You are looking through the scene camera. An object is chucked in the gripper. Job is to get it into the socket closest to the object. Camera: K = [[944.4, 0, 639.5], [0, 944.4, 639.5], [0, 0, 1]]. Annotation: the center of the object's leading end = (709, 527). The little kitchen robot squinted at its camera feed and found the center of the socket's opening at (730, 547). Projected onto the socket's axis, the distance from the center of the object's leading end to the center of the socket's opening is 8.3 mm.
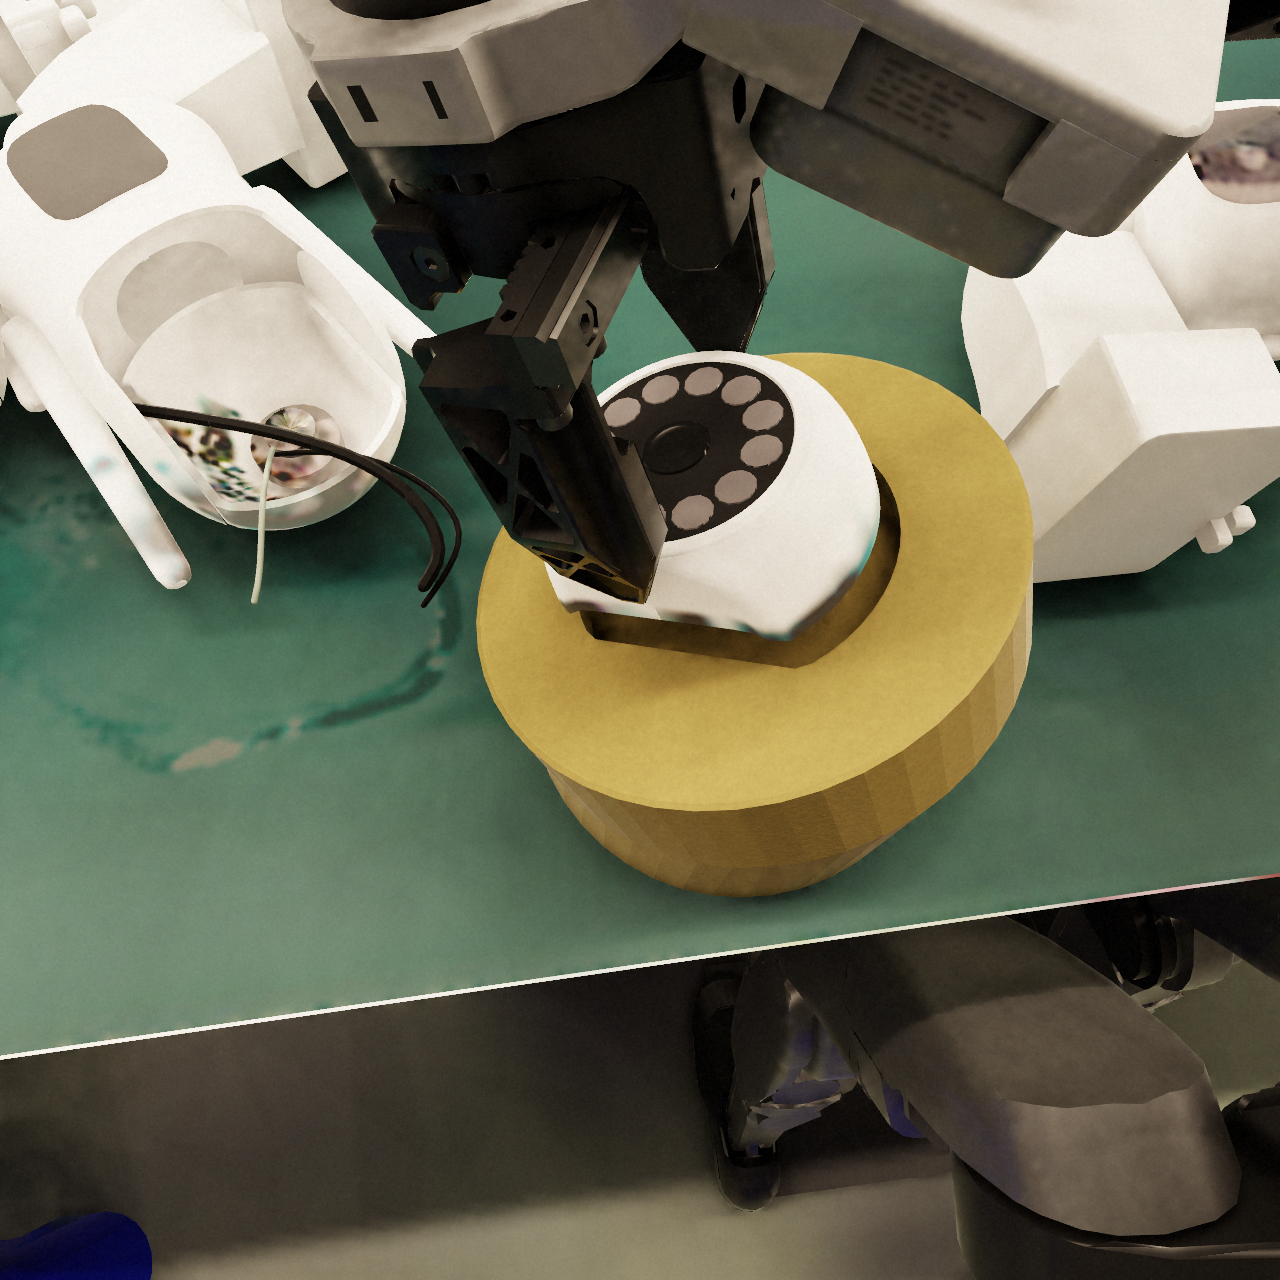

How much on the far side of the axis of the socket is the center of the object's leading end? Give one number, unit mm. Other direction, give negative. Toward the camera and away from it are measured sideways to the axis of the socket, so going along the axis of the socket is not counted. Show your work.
Leading end at (709, 527), socket at (730, 547)
Gap along the axis ≈ 8.3 mm
Pushed straight in, it lands at (718, 548)
Its miss has a component of 3.5 px away from the camera
Scale that way ≈ 2.99 px/mm
Offset = 3.5 / 2.99 = 1.2 mm
Answer: 1.2
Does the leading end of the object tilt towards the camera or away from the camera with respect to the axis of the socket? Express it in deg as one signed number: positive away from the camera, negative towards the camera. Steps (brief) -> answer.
Leading end at (709, 527)
20 mm back along its center line: (686, 474)
If it were straight, that would be at (687, 473)
The difference has a component of 0.8 px towards the camera
At about 3.05 px/mm, that's 0.8 / 3.05 = 0.3 mm
Its tail end leans asin(0.3 / 20) = 1° that way, so its leading end points away from the camera
Answer: 1
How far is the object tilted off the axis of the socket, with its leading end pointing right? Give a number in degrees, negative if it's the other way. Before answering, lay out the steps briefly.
Leading end at (709, 527)
20 mm back along its center line: (686, 474)
If it were straight, that would be at (687, 473)
The difference has a component of 0.6 px left
At about 4.39 px/mm, that's 0.6 / 4.39 = 0.1 mm
Its tail end leans asin(0.1 / 20) = 0° that way
Answer: 0
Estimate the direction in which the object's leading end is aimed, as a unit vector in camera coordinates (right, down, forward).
[0.32, 0.52, 0.79]
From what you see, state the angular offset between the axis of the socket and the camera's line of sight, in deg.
41°
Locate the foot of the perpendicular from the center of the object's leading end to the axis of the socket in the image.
(721, 526)
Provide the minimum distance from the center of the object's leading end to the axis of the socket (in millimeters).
3.0 mm
